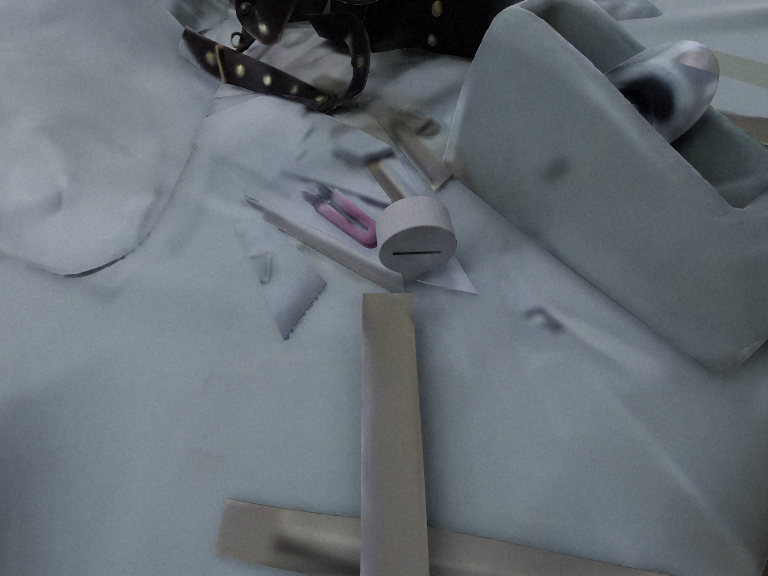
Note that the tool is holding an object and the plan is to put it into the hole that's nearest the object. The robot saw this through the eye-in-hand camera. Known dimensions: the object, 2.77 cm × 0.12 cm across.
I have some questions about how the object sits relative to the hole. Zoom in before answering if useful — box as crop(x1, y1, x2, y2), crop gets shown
crop(230, 190, 590, 550)
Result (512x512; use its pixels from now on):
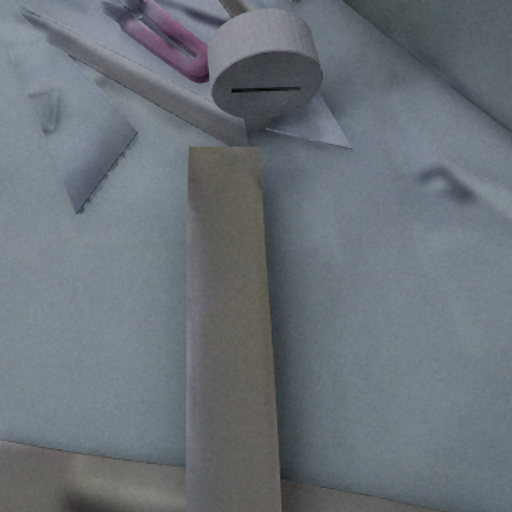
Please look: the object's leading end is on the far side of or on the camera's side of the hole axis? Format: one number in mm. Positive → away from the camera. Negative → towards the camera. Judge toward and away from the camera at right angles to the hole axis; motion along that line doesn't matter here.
0.2
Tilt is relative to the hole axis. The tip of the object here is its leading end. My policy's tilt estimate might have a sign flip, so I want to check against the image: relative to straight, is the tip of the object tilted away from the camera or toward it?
The tip is tilted toward the camera.
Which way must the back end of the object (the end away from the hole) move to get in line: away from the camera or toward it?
Toward it
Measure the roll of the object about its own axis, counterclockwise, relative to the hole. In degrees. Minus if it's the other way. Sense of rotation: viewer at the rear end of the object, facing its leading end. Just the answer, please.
5
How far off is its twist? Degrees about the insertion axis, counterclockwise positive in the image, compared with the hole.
+5
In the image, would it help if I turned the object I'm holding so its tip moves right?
No
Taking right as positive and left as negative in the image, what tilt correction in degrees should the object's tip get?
-4°
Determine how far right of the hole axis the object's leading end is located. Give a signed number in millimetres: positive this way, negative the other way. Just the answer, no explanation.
-19.7
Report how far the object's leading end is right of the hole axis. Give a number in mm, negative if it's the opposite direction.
-19.7
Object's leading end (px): (224, 145)
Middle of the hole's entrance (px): (266, 89)
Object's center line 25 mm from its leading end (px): (226, 210)
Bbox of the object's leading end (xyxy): [188, 143, 260, 147]
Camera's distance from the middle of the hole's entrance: 15.3 cm
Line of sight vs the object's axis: 66°
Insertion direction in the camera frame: [-0.08, -0.87, 0.48]
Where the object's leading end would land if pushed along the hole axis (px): (219, 96)
